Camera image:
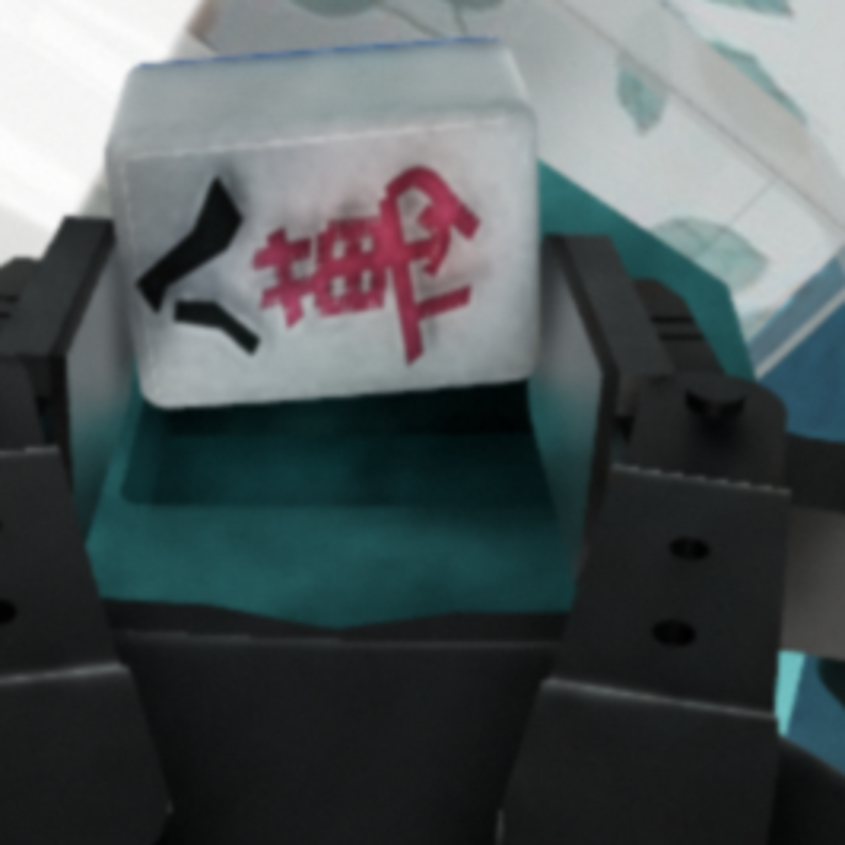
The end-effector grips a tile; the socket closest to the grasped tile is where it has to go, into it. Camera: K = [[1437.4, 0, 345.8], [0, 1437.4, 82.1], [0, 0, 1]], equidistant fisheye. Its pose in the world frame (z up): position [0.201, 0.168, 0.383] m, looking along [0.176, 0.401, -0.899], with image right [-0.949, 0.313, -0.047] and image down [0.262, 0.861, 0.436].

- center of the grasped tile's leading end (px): [339, 350]
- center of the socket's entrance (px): [343, 429]
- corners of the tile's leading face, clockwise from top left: [160, 315], [512, 288], [539, 386], [145, 416]
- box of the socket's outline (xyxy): [116, 357, 563, 503]
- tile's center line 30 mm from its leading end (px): [318, 109]
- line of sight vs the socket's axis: 51°
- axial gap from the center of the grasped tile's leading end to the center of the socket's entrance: 0.0078 m
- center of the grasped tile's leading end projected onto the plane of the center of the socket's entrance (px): [342, 403]

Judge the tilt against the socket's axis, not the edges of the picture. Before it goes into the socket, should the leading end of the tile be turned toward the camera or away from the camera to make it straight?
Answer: away

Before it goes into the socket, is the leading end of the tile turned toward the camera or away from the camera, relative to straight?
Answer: toward

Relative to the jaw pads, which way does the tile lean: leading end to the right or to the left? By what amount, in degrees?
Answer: right, 6°

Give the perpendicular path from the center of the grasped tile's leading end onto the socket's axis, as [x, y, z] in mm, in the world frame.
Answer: [-0.3, 0.1, 4.8]

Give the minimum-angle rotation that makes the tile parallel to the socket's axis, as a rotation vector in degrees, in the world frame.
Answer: [-4, 1, -1]

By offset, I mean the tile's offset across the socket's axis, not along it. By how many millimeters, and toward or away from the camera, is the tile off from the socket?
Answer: 4.8 mm away from the camera.

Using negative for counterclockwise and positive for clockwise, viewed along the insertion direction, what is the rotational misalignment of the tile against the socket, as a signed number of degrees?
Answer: -5°

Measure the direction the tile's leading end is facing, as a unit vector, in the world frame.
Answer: [0.24, 0.97, 0.06]

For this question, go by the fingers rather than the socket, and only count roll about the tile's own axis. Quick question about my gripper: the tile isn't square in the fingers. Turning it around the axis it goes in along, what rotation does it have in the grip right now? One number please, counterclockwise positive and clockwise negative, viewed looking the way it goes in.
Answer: 2°

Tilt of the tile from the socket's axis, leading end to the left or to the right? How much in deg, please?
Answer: right, 1°
